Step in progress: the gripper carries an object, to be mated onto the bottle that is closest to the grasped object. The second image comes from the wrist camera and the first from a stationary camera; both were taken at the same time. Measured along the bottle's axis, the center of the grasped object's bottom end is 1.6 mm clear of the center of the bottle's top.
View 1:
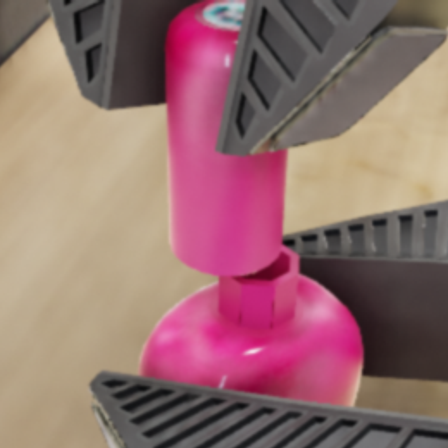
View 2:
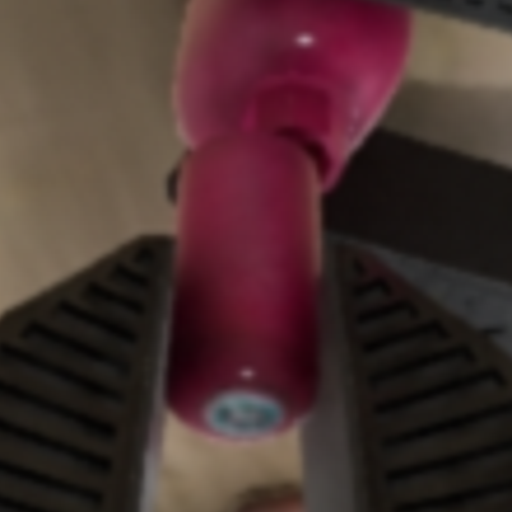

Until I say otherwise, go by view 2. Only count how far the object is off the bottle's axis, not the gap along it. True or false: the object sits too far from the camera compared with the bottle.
True
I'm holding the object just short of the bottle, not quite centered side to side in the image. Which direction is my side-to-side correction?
Rightward.
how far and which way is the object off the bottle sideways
5.8 mm left
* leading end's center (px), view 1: x=226, y=245
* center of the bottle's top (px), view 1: x=259, y=261
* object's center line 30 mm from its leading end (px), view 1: x=230, y=62
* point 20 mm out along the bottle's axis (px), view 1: x=266, y=147
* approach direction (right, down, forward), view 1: [-0.07, 0.72, 0.69]
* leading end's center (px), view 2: x=248, y=178
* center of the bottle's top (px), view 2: x=293, y=165
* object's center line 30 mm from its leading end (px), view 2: x=241, y=367
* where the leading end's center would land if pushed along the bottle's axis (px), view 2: x=248, y=169
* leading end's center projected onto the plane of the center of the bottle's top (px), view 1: x=225, y=253
